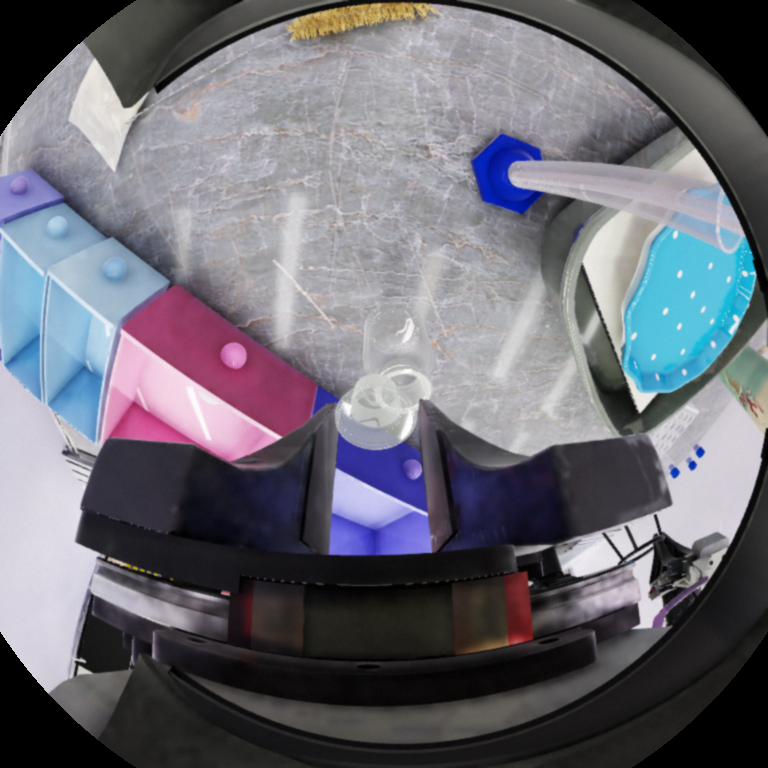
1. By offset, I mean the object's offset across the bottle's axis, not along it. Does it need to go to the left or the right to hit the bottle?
right
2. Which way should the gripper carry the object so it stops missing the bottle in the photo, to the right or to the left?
It should carry it to the right.
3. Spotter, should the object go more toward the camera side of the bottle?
No
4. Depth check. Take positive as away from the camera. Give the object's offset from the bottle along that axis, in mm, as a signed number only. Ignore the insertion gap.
-10
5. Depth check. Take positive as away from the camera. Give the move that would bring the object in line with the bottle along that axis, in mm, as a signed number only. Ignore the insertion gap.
+10
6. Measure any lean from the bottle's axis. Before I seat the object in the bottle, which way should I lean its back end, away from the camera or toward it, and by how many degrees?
Away from the camera, by 4 degrees.
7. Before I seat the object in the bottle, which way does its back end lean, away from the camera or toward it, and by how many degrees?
Toward the camera, by 4 degrees.
